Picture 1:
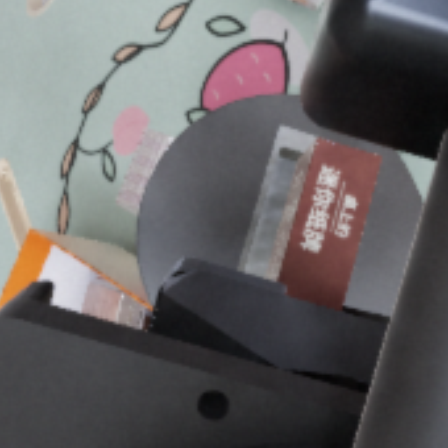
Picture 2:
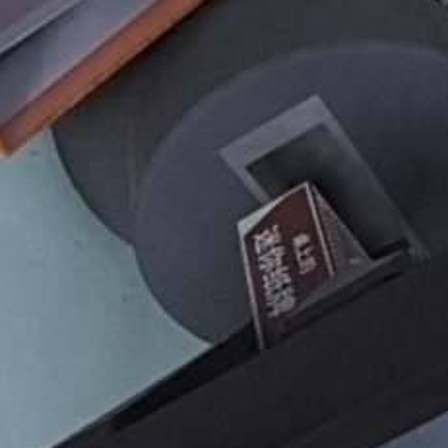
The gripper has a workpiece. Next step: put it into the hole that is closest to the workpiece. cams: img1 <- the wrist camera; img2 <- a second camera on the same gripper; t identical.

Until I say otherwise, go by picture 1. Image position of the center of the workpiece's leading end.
(300, 253)
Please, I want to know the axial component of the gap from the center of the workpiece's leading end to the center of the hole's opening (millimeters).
22.9
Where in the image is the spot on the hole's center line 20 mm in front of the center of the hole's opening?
(293, 233)
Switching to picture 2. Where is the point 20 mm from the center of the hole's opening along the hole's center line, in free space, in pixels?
(362, 280)
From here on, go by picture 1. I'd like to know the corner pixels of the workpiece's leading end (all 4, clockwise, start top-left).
(298, 157), (351, 173), (303, 352), (247, 336)
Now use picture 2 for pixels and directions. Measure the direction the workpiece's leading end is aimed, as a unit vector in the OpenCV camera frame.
[-0.10, -0.68, 0.72]
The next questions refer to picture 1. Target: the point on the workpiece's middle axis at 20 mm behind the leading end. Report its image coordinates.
(309, 254)
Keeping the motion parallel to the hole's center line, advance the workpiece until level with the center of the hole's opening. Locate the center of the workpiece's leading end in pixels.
(290, 254)
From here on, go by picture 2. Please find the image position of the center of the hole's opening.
(346, 226)
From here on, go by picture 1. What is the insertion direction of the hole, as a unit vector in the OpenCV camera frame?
[-0.10, 0.12, 0.99]
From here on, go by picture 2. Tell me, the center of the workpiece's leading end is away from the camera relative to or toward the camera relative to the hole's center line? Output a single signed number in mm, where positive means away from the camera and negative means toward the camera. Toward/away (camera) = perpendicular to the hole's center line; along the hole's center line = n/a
-4.5
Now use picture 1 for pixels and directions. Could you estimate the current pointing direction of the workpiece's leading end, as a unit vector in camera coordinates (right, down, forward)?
[-0.07, 0.10, 0.99]
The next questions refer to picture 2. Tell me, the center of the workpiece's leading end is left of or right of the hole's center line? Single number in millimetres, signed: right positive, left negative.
-5.4
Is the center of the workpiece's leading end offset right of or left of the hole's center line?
left
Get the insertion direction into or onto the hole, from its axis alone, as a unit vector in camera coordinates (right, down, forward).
[-0.09, -0.71, 0.70]
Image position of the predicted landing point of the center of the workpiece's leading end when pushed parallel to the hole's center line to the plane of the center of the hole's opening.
(322, 219)
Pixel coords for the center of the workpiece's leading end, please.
(339, 283)
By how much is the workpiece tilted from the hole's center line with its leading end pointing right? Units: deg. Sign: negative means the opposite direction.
-1
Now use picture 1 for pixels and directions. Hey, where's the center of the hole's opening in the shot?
(285, 236)
